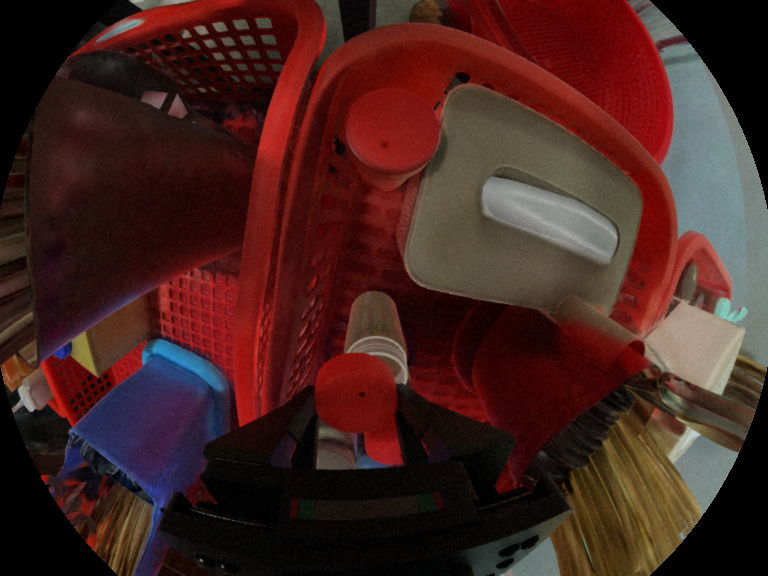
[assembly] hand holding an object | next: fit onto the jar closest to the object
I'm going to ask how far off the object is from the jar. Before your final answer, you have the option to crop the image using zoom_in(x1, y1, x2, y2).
zoom_in(260, 230, 460, 430)
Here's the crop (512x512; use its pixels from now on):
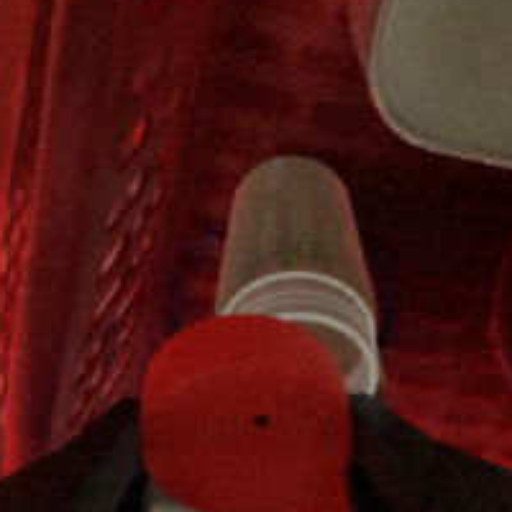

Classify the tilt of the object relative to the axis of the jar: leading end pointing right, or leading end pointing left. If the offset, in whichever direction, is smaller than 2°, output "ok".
Left

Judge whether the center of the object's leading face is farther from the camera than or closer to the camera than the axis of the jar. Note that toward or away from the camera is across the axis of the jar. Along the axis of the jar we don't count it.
Farther

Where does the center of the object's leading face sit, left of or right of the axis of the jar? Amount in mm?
11.3 mm left
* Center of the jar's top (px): (297, 382)
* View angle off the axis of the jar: 36.7°
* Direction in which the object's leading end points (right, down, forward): [-0.12, -0.29, 0.95]
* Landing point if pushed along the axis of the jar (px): (245, 388)
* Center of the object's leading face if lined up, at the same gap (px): (298, 393)
